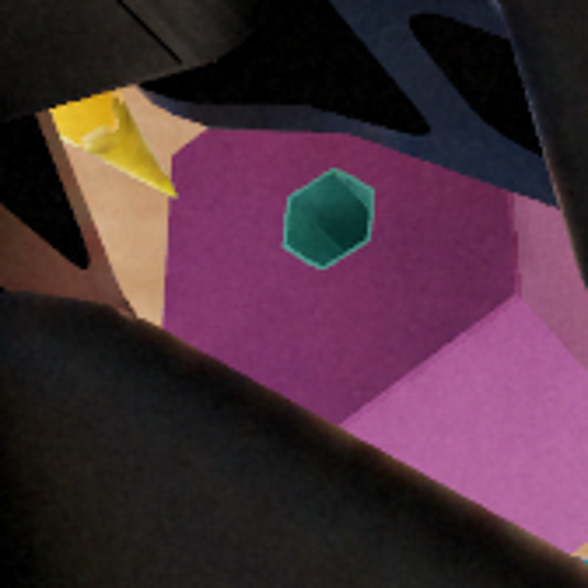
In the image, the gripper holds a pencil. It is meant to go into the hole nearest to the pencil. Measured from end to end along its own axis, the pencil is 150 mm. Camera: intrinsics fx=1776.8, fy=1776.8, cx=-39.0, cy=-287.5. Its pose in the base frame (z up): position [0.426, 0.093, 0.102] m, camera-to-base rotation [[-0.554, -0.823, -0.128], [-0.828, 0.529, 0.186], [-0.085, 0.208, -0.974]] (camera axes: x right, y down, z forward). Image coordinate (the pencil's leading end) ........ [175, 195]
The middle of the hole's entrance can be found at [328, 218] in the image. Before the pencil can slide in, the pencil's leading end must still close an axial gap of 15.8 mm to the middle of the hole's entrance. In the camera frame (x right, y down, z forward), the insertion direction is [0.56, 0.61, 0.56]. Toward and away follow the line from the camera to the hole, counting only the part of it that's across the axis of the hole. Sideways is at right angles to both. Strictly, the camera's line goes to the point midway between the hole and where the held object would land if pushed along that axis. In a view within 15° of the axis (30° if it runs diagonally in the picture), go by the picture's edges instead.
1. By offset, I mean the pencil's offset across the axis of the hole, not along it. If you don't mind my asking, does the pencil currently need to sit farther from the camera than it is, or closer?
closer
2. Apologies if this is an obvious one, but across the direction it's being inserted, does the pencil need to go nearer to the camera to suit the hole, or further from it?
nearer
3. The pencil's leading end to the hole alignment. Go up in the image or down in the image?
up
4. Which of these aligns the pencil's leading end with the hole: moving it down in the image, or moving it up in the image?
up
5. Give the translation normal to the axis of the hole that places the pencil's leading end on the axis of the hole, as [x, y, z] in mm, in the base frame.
[0.2, -10.0, 0.3]
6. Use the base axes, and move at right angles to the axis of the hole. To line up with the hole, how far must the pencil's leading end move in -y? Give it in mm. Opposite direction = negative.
10
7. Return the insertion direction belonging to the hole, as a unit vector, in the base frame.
[-0.88, -0.04, -0.47]
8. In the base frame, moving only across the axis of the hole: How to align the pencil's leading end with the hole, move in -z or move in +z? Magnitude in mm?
0 mm
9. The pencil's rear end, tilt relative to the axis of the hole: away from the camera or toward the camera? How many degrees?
away, 2 deg
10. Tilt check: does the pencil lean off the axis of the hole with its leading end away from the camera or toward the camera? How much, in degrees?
toward, 2 deg
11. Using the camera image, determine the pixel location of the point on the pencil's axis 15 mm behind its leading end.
[98, 121]
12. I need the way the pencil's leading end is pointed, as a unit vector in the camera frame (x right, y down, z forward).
[0.57, 0.63, 0.53]
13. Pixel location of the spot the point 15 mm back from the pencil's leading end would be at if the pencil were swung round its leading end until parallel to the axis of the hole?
[100, 125]
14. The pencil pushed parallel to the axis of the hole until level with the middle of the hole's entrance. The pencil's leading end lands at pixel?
[248, 263]
